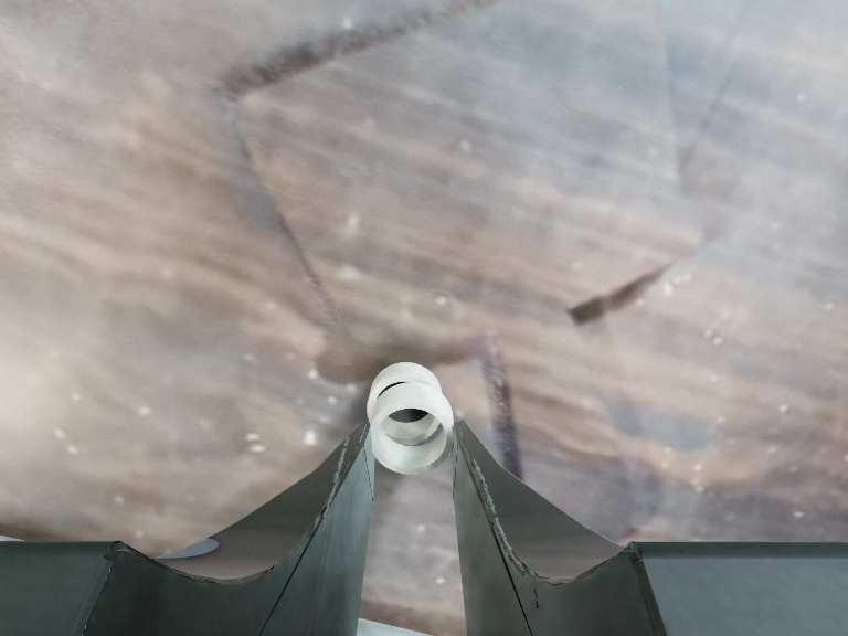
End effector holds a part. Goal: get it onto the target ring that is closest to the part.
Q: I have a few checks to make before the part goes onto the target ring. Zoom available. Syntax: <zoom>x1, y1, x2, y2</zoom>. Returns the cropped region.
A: <zoom>350, 320, 540, 510</zoom>
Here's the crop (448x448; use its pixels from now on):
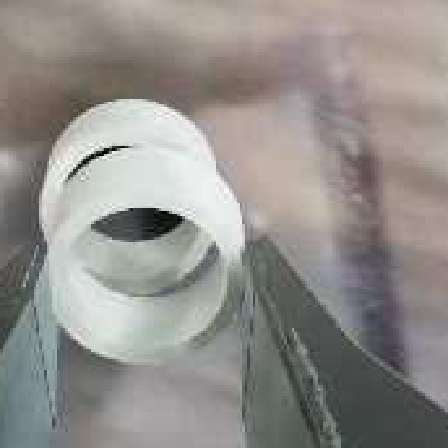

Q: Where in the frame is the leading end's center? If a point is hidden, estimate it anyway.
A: [146, 231]

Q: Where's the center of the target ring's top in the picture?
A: [128, 213]

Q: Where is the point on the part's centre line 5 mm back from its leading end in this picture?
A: [145, 255]

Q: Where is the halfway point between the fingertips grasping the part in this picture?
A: [144, 227]

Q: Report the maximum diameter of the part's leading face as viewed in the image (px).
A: 192 px

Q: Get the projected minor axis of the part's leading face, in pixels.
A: 166 px

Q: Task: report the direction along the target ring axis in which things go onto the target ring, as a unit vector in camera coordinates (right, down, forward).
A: [0.01, -0.25, 0.97]

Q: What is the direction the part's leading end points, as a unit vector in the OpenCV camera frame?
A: [0.01, -0.36, 0.93]

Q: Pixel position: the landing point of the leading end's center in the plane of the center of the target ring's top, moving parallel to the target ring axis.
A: [149, 196]

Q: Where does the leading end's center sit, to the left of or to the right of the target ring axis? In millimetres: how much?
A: right, 2.2 mm

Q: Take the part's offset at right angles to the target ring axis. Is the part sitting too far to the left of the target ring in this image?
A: No

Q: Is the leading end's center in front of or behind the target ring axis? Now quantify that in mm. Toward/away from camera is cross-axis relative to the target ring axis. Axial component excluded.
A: in front, 2.3 mm

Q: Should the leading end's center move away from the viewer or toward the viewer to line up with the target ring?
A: away

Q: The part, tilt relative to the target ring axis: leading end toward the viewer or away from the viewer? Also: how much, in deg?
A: toward, 6 degrees

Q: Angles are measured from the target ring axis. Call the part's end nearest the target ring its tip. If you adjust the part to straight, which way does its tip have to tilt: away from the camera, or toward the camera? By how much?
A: Away from the camera, 6 degrees

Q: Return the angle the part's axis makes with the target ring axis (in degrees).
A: 6 degrees
